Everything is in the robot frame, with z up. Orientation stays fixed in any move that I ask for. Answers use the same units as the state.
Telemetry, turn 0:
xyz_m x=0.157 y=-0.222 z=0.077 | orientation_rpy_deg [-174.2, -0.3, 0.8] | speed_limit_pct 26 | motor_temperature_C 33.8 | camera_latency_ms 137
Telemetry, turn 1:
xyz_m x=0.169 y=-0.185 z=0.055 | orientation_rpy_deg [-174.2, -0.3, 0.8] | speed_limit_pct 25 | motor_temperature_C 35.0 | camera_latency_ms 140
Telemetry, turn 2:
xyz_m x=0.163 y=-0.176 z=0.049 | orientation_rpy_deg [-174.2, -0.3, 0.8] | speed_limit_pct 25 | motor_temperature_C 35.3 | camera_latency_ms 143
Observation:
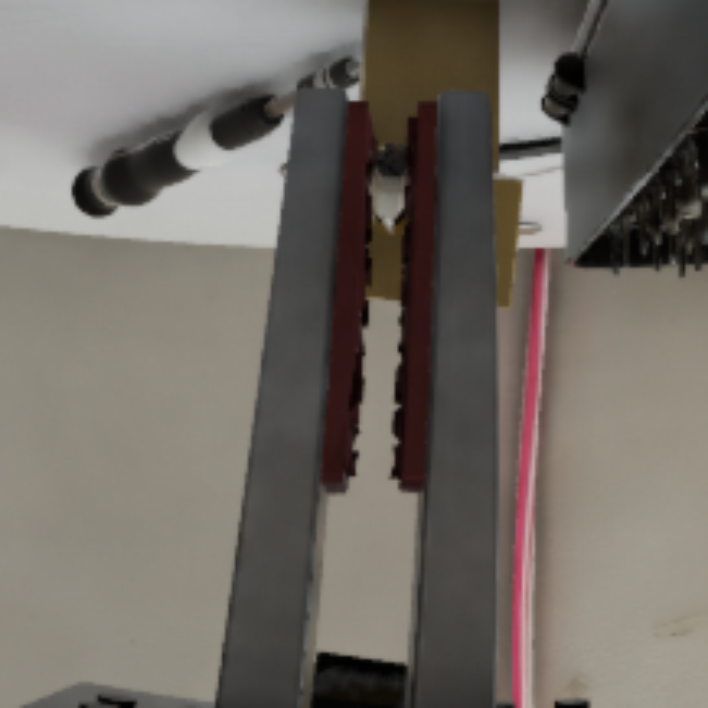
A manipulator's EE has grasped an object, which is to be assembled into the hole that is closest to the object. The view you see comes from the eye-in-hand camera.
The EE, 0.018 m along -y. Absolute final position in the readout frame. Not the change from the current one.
x=0.163 y=-0.194 z=0.049

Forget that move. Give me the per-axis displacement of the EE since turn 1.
x=-0.006 y=0.009 z=-0.006

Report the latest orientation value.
[-174.2, -0.3, 0.8]
